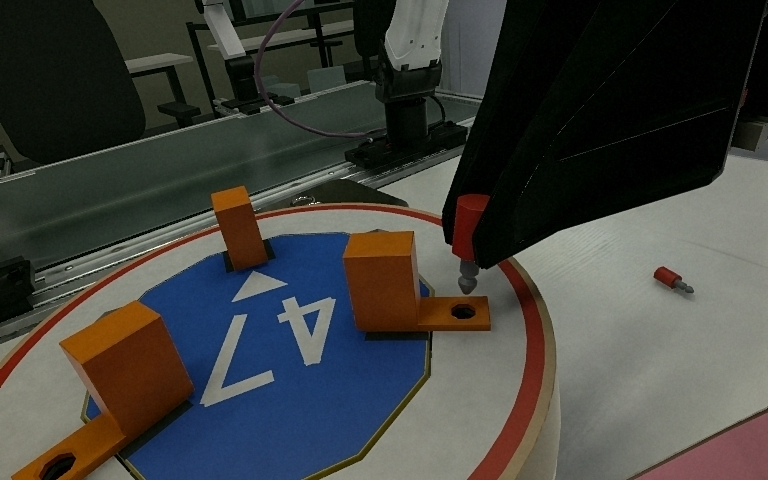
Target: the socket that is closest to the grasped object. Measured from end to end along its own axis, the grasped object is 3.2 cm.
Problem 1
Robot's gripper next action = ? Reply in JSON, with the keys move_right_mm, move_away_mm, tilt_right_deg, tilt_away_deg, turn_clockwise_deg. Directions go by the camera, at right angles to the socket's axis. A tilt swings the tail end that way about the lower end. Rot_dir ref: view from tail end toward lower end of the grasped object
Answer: {"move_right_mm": -1.1, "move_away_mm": -2.6, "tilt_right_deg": -8, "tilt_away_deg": -3, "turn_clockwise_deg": 0}
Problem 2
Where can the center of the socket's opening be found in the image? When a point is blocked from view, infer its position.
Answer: (463, 309)
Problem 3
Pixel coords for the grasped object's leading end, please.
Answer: (466, 293)
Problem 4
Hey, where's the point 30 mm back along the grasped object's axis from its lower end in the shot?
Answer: (478, 206)
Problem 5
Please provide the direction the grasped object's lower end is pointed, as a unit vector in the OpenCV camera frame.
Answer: [-0.03, 0.88, 0.47]
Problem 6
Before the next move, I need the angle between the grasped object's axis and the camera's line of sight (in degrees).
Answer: 56.3 deg
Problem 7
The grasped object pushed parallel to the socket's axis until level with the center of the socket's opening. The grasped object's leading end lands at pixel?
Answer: (466, 304)
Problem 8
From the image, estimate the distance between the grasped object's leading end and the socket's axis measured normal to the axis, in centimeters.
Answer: 0.3 cm
